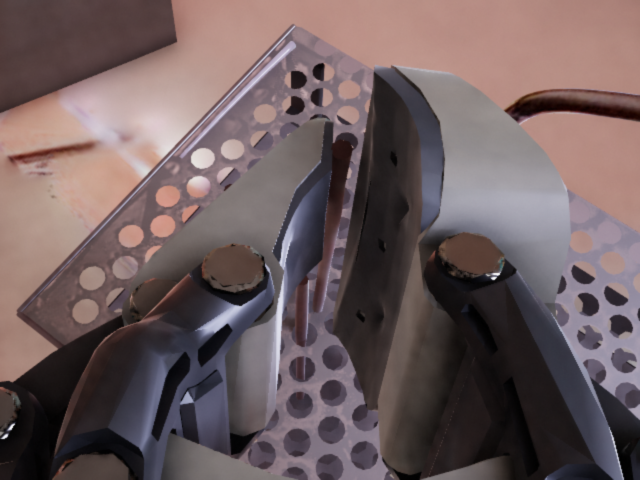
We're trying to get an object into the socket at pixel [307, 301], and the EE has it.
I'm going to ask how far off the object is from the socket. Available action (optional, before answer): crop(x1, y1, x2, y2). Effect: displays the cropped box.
crop(270, 260, 370, 360)
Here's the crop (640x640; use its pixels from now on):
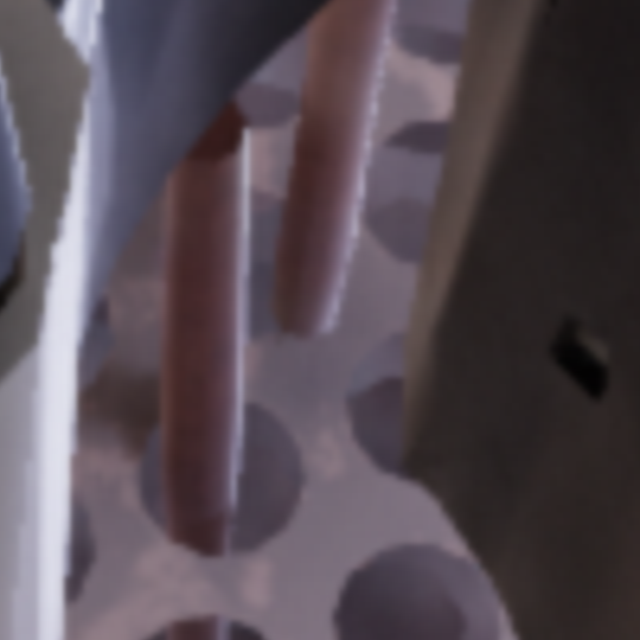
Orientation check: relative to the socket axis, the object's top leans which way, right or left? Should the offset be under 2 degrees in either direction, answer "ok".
ok
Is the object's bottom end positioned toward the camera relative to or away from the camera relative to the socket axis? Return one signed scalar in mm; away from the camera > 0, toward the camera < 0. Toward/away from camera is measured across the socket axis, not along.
-3
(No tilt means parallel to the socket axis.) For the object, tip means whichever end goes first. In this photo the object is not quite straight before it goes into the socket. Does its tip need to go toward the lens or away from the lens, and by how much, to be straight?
Toward the lens, 6.8°
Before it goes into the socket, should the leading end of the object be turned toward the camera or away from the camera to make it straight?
toward
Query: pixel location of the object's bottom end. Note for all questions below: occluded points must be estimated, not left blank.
(305, 306)
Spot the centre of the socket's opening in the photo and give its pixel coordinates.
(237, 263)
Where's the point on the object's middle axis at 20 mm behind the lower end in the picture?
(320, 208)
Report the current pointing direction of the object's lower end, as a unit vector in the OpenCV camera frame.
[-0.04, 0.30, 0.95]
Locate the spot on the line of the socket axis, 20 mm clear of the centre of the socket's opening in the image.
(244, 113)
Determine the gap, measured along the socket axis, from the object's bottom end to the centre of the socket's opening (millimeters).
3 mm
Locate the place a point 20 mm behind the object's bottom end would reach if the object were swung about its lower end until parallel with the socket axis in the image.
(317, 157)
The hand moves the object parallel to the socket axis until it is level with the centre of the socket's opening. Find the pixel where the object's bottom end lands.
(303, 328)
